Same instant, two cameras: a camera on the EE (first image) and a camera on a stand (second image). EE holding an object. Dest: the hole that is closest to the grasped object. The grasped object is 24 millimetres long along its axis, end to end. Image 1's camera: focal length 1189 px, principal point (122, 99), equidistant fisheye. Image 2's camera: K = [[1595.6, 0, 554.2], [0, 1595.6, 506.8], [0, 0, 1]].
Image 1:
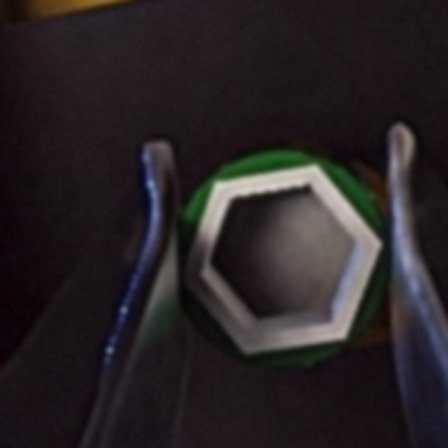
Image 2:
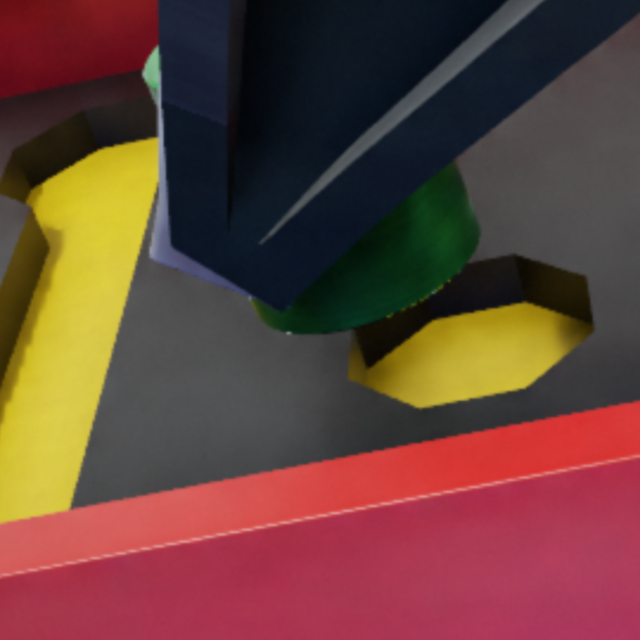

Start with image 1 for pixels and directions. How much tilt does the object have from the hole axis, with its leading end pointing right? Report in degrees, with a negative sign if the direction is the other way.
-1
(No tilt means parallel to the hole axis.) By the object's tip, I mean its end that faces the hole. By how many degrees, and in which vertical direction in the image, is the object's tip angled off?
6° down
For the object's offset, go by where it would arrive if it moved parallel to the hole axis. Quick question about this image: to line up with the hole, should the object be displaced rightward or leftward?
It should be displaced rightward.
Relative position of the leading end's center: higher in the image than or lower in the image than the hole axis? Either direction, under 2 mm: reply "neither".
higher
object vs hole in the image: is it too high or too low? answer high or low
high
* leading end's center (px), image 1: (287, 232)
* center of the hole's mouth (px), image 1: (336, 259)
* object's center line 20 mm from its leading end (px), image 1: (282, 255)
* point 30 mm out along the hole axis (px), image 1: (331, 331)
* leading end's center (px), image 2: (368, 267)
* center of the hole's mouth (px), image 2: (469, 327)
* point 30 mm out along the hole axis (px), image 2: (393, 41)
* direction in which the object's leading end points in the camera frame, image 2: [0.29, 0.76, 0.58]
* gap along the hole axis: 11.3 mm
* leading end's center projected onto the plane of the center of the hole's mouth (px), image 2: (398, 366)
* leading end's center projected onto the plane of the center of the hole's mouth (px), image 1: (292, 212)
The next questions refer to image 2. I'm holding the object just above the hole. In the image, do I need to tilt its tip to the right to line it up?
No
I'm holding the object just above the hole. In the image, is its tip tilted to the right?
Yes
